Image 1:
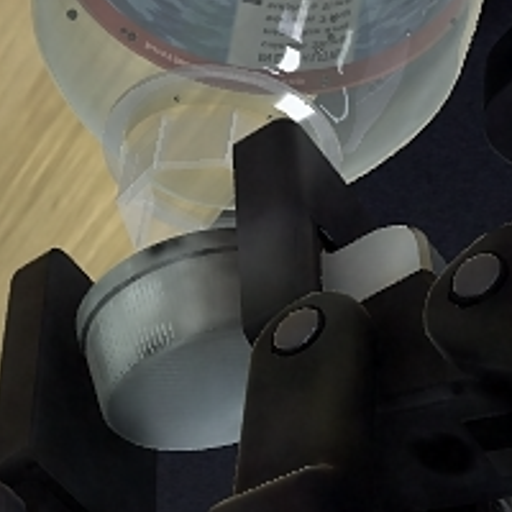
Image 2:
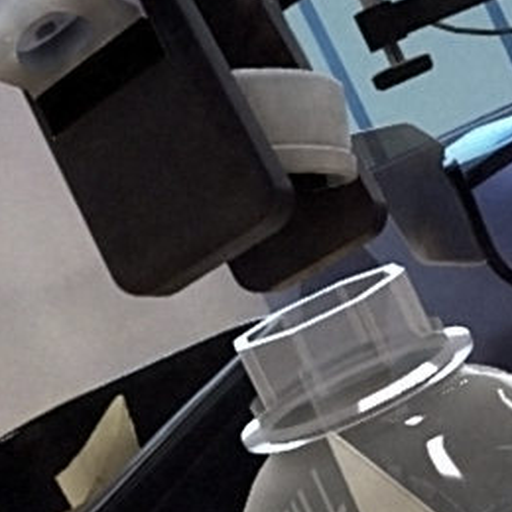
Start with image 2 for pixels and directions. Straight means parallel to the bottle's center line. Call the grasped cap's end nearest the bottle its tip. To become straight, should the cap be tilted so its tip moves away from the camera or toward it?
It should be tilted so its tip moves away from the camera.
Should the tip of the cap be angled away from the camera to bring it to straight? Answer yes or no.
yes
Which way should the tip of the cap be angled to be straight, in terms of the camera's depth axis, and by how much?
Away from the camera, 8°
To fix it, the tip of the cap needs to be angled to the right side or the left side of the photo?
It needs to be angled to the right side.
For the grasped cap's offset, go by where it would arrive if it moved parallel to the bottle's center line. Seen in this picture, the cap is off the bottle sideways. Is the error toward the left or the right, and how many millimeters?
Toward the left, 2.0 mm
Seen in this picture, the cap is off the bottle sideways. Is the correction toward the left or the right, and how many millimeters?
Toward the right, 2.0 mm
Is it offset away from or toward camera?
Away
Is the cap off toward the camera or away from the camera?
away from the camera
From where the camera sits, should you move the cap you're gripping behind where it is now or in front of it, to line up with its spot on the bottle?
In front
